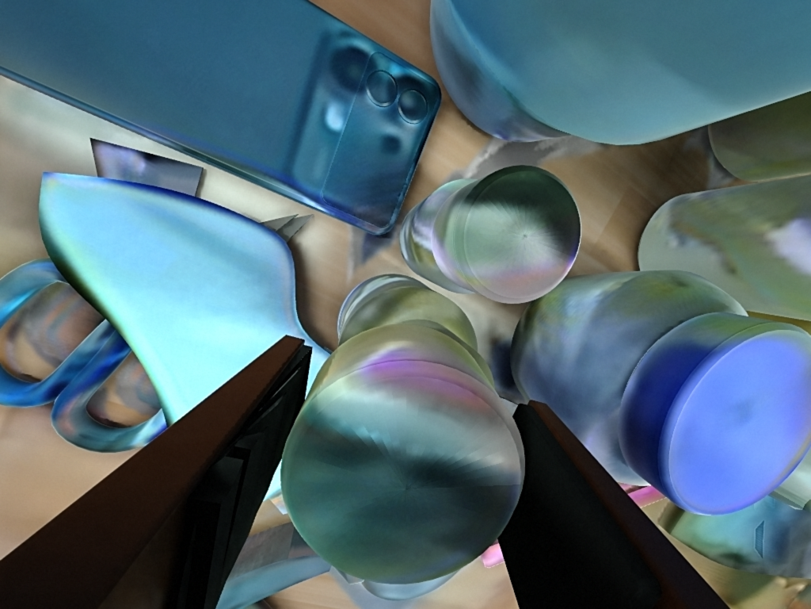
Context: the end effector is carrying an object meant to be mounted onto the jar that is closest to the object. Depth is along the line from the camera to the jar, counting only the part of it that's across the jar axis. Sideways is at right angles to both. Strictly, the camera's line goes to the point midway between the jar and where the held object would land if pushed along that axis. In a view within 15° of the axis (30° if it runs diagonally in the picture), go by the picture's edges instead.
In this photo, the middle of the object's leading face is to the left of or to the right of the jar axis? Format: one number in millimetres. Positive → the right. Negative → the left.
-10.1
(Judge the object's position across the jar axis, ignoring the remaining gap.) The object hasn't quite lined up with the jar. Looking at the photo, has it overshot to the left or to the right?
It has overshot to the left.
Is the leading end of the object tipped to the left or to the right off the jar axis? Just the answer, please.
Right
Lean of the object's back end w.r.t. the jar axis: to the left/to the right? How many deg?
Left, 8°
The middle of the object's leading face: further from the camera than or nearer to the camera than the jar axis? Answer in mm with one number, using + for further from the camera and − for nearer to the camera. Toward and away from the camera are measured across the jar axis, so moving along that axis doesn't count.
-5.2
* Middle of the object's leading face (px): (400,415)
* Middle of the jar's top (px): (434,400)
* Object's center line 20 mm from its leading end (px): (403,477)
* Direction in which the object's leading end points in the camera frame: [-0.05, -0.21, 0.98]
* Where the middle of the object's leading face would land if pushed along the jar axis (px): (395,400)
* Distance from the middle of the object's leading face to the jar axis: 11.4 mm
